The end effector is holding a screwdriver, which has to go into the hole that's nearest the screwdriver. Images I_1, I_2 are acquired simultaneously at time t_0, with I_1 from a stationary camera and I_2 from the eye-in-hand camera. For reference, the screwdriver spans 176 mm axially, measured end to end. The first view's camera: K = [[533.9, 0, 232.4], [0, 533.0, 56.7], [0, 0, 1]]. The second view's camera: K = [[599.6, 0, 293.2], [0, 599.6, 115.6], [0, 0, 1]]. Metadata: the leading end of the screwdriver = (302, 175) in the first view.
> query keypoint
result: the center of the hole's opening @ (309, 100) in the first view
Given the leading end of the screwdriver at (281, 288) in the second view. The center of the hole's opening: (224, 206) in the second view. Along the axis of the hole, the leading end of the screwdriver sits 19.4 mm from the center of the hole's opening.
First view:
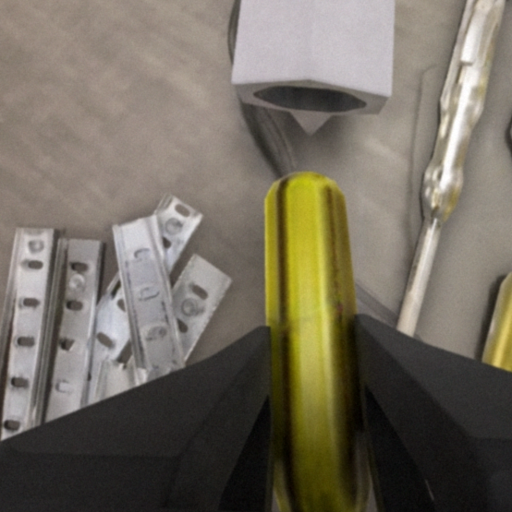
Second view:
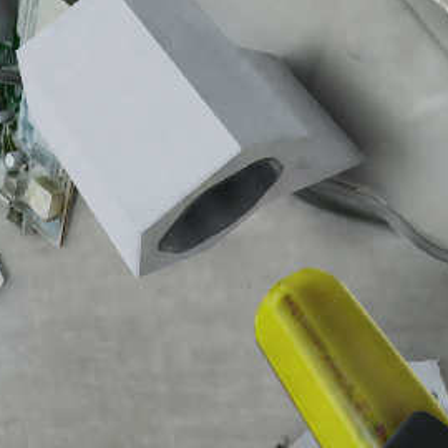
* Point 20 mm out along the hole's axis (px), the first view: (303, 178)
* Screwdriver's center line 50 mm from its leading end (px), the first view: (319, 415)
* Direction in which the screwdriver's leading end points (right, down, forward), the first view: [-0.01, -0.88, 0.47]
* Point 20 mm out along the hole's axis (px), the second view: (285, 289)
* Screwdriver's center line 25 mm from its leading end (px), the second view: (368, 405)
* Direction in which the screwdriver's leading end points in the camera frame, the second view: [-0.58, -0.61, 0.54]
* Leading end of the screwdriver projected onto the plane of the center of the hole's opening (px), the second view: (221, 208)
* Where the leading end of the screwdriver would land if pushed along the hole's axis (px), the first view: (308, 99)

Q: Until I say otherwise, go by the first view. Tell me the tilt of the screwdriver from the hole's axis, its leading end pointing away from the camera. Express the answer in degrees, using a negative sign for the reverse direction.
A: +11

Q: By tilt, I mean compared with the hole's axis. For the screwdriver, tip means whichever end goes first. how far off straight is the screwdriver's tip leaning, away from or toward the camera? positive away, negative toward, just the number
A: +11°

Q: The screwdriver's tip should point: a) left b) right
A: b

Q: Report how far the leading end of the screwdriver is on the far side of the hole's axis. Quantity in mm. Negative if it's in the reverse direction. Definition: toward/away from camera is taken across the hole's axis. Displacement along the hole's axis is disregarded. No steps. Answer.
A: -0.7

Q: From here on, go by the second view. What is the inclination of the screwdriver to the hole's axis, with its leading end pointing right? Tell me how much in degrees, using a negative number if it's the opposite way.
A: 0
